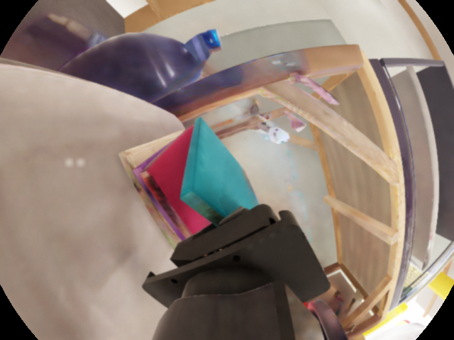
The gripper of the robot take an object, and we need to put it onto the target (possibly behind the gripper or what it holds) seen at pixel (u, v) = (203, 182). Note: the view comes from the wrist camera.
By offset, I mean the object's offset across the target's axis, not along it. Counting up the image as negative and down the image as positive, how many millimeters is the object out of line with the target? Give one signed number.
+9.1 mm
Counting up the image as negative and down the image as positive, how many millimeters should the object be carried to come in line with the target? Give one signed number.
-9.1 mm
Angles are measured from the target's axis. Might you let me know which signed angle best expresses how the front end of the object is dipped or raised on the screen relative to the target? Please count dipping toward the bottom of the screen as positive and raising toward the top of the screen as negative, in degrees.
+14°
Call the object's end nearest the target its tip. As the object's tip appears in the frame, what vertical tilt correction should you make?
Tip tilted up
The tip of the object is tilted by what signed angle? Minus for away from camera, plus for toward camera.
-5°
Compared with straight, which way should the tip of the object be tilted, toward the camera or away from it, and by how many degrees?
Toward the camera, 5°
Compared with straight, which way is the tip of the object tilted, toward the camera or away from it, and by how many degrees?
Away from the camera, 5°
